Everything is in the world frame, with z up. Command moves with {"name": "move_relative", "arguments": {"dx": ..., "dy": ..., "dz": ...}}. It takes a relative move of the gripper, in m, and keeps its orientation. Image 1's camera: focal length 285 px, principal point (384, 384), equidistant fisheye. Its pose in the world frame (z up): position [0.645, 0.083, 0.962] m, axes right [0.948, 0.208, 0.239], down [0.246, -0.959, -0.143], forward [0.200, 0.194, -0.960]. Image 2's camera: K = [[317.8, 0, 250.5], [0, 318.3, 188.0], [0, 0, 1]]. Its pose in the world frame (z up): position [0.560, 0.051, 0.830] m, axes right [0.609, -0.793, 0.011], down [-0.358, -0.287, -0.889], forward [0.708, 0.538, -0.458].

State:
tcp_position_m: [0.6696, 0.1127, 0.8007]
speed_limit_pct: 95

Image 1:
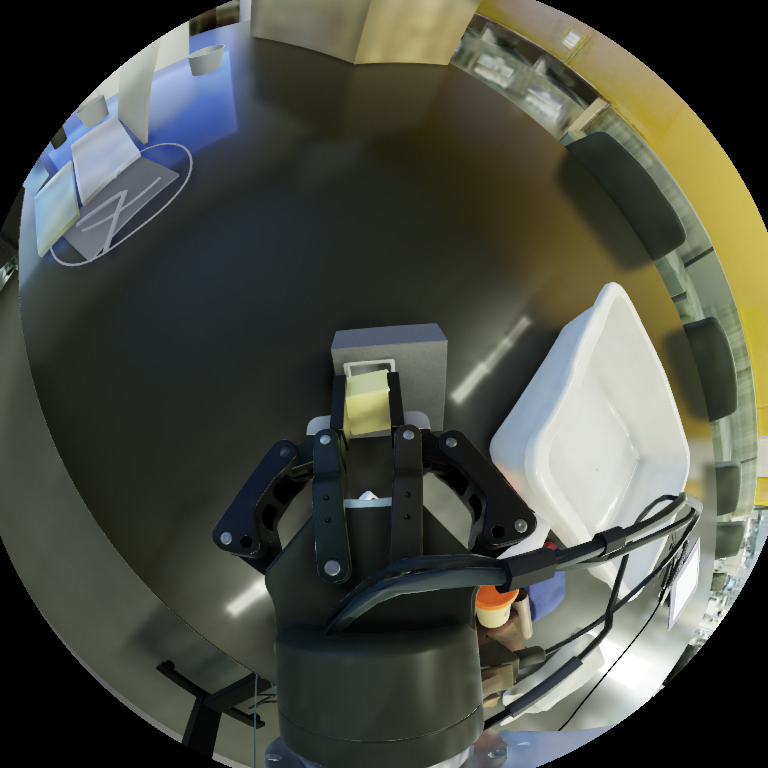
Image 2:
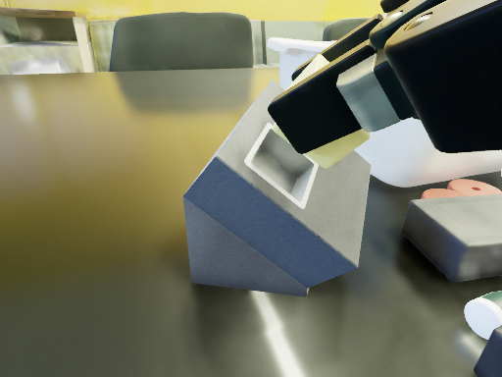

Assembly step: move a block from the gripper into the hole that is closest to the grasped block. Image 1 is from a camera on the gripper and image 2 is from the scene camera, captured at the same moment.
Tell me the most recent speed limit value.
95%
